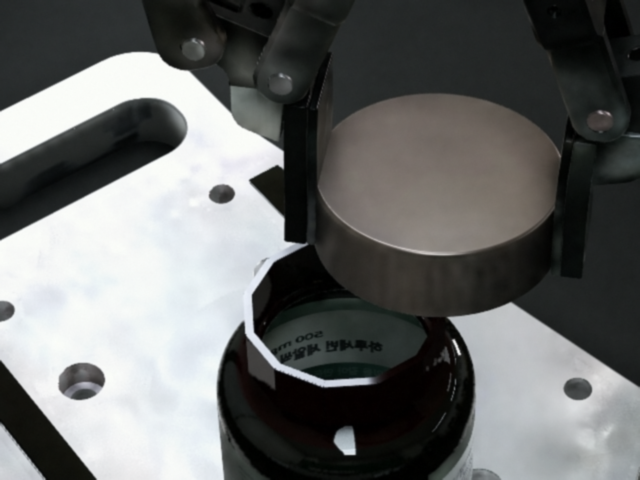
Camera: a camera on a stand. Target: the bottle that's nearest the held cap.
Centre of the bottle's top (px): [343, 307]
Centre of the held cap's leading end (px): [436, 232]
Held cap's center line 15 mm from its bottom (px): [438, 180]
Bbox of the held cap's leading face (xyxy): [313, 154, 558, 317]
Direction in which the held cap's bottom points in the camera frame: [0.00, 0.75, 0.67]
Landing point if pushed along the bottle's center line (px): [434, 338]
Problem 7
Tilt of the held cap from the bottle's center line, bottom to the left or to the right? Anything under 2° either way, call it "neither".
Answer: neither
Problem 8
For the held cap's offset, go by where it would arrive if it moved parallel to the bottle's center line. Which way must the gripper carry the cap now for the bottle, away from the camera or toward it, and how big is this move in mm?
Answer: Away from the camera, 9.6 mm.
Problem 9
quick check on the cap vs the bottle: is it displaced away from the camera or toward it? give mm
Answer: toward the camera, 9.6 mm
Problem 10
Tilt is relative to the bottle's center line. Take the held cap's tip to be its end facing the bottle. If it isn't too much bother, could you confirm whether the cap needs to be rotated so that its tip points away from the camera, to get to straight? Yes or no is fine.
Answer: Yes
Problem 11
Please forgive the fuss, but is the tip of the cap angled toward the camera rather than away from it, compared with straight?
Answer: Yes
